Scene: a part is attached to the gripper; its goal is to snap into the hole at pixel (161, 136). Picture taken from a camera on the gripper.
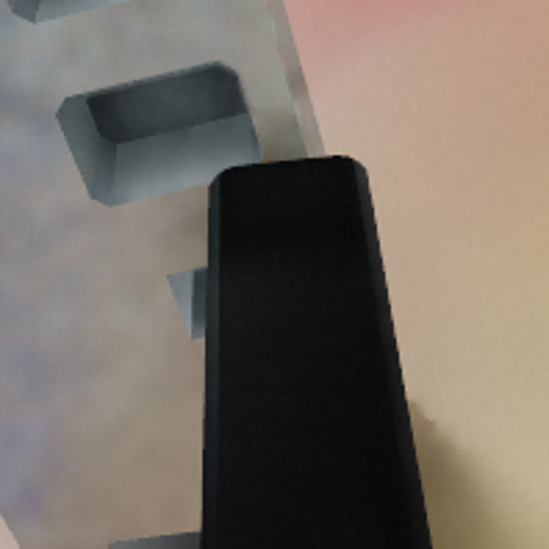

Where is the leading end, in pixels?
(290, 196)
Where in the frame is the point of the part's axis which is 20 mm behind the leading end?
(300, 326)
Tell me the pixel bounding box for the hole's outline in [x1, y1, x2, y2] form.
[49, 57, 267, 210]
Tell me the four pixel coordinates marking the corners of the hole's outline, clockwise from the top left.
(49, 101), (232, 57), (267, 168), (95, 210)
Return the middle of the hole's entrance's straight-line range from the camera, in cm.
12.8 cm
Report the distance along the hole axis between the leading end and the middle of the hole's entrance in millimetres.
6.7 mm
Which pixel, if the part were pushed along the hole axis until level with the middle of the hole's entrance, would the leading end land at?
(287, 161)
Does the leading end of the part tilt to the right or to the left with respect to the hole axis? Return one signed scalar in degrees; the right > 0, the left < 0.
+1
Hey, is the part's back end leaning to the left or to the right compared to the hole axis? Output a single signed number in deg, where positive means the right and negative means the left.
-1
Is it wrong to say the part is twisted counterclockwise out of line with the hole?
Yes
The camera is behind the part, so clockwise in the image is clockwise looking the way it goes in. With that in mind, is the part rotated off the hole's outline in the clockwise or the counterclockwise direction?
It's rotated off in the clockwise direction.
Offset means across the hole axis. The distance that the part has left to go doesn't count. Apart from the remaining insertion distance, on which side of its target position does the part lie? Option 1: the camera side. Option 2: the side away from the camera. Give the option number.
2
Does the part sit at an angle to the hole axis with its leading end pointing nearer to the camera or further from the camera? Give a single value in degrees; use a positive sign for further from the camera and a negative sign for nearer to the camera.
-1
